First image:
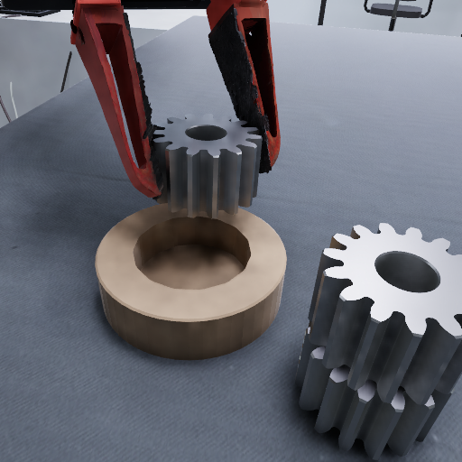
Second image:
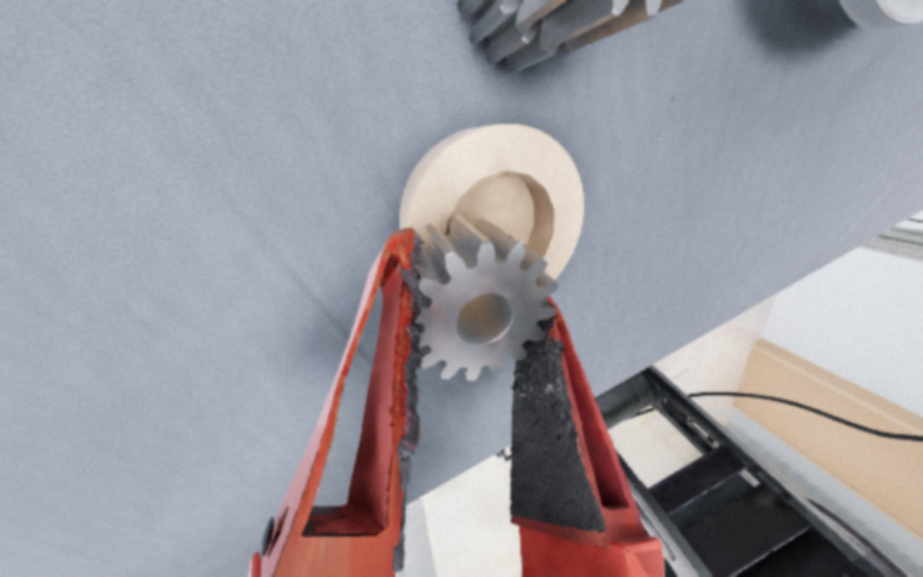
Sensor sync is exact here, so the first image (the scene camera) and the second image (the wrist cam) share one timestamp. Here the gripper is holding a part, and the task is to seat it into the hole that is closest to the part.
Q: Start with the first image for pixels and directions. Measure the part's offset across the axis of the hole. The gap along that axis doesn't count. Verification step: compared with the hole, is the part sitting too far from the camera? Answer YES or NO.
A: YES
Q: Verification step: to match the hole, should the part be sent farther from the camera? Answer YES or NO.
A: NO
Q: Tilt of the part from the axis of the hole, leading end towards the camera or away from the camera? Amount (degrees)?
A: towards, 1°
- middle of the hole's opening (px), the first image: [192, 248]
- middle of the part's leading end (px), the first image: [205, 191]
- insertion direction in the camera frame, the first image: [-0.04, 0.81, 0.59]
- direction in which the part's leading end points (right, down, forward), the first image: [-0.05, 0.82, 0.57]
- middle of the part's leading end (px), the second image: [458, 278]
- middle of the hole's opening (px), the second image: [502, 235]
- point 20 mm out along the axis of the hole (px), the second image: [530, 253]
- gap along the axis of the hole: 12 mm
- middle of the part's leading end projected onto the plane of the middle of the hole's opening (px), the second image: [449, 264]
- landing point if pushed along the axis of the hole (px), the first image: [205, 215]
